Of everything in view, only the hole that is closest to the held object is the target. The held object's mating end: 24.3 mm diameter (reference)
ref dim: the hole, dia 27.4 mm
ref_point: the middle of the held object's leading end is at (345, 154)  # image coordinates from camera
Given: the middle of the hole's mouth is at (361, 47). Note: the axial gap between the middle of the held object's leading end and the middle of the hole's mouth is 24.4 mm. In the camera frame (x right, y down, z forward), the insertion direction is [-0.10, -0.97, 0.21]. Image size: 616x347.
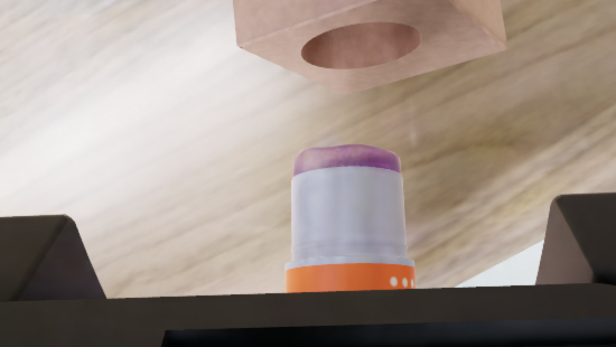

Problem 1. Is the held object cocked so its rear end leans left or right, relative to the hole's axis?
left

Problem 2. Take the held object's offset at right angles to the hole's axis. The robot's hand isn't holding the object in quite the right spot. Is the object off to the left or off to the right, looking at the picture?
It's off to the left.

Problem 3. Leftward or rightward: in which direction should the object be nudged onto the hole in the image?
Rightward

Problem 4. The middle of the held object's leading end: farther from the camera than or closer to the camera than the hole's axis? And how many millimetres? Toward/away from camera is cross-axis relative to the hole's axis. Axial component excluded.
closer, 0.8 mm

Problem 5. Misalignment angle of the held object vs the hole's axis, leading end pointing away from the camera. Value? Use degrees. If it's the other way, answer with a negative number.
1
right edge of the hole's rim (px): (421, 39)
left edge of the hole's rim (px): (301, 55)
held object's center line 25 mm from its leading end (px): (348, 267)
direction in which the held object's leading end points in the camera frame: [-0.02, -0.98, 0.22]
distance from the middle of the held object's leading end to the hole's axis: 6.3 mm
